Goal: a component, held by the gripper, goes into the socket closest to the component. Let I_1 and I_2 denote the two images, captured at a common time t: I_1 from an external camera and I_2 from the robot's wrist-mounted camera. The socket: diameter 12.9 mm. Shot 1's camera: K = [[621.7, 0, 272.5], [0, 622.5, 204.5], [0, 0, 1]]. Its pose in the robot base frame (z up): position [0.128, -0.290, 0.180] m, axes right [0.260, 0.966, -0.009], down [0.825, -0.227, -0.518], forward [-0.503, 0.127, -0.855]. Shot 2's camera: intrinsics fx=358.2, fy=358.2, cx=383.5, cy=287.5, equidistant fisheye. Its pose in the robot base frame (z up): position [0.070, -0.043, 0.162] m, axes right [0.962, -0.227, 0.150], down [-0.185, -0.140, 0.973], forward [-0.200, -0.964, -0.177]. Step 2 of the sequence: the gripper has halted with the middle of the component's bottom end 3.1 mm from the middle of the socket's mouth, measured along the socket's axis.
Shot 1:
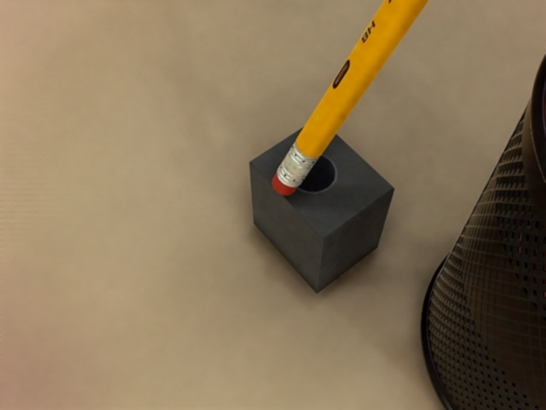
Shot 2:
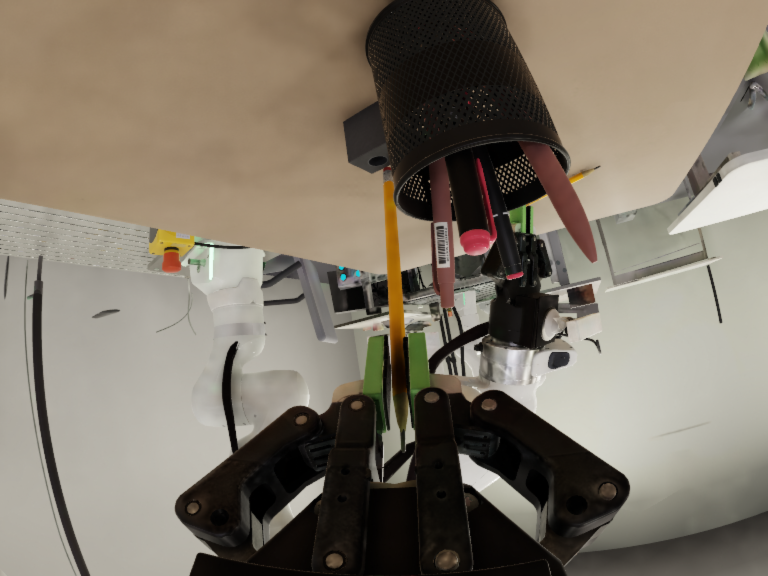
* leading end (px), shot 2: (387, 169)
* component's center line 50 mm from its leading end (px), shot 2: (390, 219)
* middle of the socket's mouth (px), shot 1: (312, 172)
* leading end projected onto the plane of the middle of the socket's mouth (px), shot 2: (387, 166)
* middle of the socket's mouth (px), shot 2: (377, 161)
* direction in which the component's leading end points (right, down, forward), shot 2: [-0.03, -0.83, 0.56]
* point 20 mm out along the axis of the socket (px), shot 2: (382, 186)
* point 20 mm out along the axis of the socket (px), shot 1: (316, 127)

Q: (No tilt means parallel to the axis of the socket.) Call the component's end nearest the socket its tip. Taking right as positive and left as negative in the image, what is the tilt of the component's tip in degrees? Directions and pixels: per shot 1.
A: -23°

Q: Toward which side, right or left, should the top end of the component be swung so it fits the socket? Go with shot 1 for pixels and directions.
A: left
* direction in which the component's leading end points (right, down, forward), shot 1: [-0.39, 0.58, 0.72]

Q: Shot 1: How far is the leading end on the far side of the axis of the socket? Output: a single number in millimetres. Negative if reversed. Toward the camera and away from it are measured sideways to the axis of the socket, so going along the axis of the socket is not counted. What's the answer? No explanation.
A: -7

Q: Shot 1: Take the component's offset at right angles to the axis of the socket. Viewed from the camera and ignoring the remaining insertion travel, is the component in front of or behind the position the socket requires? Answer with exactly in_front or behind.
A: in_front

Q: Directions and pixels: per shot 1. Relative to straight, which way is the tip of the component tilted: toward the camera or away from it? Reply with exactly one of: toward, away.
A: toward
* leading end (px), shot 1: (282, 186)
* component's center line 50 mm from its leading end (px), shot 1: (375, 45)
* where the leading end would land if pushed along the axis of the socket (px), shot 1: (282, 192)
